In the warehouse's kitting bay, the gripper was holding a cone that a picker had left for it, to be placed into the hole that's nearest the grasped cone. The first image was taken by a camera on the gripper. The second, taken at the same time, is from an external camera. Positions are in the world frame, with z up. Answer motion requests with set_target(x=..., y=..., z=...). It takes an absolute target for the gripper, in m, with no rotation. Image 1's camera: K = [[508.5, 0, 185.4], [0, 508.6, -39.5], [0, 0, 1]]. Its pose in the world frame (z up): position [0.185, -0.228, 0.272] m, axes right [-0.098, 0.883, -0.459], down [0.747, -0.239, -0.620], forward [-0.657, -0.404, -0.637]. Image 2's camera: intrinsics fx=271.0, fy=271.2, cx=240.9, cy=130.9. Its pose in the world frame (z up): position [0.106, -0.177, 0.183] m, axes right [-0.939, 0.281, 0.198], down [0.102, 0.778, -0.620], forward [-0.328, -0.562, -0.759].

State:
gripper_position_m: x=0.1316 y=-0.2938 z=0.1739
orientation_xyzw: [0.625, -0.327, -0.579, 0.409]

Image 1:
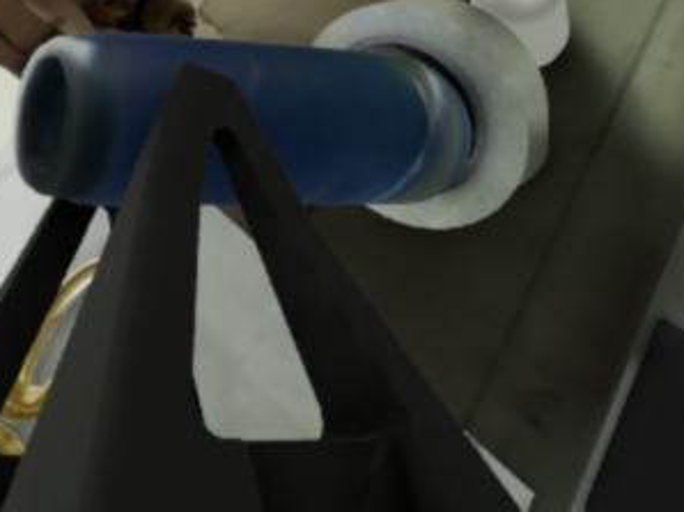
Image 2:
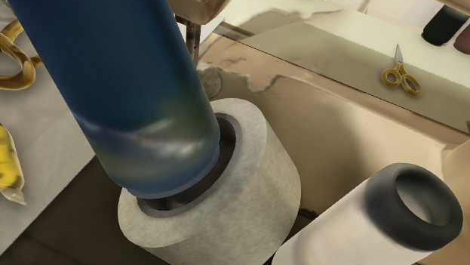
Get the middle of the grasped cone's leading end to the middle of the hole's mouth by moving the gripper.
set_target(x=0.1240, y=-0.2973, z=0.1686)

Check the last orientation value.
[0.625, -0.327, -0.579, 0.409]
